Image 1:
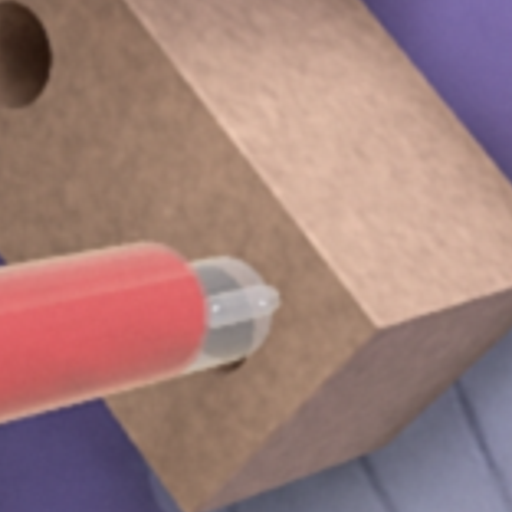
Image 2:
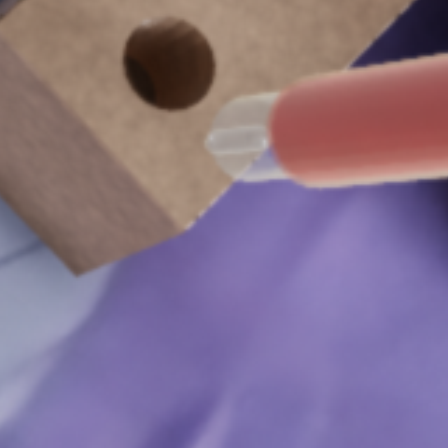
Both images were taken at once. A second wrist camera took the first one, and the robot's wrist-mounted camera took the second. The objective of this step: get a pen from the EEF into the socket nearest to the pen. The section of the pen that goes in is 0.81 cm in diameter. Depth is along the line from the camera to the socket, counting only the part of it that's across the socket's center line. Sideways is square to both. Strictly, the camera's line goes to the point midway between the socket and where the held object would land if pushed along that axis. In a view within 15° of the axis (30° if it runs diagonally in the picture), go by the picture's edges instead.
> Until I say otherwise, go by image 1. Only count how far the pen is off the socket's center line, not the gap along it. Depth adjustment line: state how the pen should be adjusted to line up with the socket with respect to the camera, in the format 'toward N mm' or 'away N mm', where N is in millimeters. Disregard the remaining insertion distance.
away 8.9 mm

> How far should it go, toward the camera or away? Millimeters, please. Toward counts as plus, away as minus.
-8.9 mm

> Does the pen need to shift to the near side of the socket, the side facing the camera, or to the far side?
far

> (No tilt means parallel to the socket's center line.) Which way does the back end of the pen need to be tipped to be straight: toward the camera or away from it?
The back end needs to be tipped away from the camera.

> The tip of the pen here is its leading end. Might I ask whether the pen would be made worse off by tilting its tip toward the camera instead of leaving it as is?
No

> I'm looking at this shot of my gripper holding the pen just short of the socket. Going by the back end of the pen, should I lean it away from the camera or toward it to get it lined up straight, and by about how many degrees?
Away from the camera, 8.2°
